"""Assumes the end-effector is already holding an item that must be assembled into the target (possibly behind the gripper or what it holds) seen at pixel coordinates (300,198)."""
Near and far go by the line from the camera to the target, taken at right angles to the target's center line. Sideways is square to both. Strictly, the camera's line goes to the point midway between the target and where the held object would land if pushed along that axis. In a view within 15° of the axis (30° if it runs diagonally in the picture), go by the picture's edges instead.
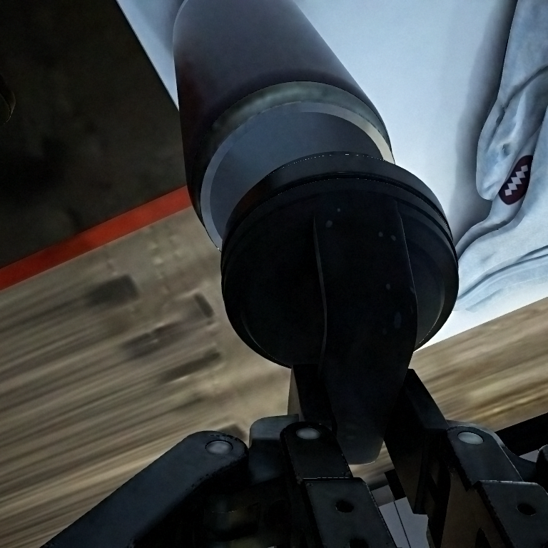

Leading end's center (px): (332, 236)
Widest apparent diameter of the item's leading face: 198 px
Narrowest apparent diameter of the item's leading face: 152 px
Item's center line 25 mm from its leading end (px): (338, 285)
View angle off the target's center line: 32°
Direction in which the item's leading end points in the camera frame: [-0.01, -0.67, 0.74]
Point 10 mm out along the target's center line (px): (305, 211)
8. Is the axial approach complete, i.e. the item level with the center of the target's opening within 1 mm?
No
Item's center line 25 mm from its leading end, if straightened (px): (350, 279)
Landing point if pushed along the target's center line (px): (315, 198)
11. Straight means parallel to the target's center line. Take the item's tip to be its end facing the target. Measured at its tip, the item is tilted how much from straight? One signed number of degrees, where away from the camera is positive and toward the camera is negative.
-2°
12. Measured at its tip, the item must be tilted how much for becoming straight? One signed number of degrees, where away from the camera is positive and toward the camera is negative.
+2°
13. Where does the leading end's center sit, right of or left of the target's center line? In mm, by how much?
5.6 mm right
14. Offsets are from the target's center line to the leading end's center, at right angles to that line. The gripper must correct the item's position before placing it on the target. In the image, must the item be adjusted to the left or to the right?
To the left
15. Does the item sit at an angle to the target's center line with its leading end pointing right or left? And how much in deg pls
10° right
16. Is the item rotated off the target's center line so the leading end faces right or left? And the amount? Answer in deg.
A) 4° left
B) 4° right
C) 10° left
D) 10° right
D
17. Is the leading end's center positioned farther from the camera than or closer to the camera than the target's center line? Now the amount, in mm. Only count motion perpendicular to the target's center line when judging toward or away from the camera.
2.7 mm farther
